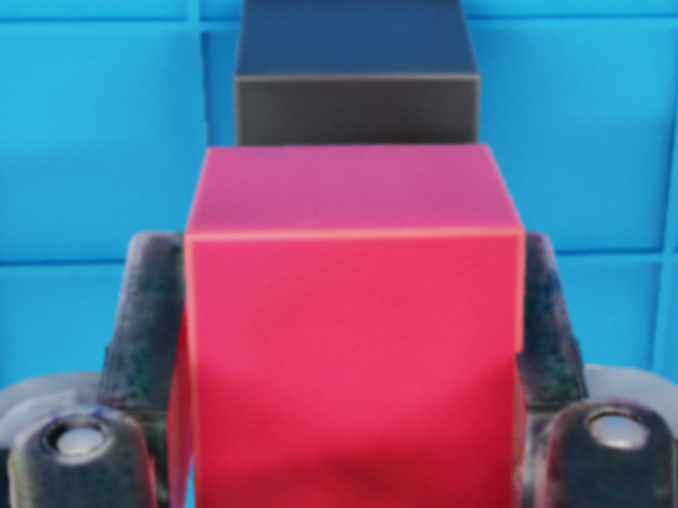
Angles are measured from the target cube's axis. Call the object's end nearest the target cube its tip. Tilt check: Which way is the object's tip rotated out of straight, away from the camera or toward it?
The tip is rotated 10° away from the camera.
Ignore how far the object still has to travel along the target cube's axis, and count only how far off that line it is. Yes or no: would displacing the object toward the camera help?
No
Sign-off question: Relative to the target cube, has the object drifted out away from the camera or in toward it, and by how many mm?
In toward the camera, 2 mm
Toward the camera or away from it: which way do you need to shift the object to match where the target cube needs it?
Away
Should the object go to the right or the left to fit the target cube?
It should go to the right.
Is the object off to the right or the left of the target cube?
It's off to the left.
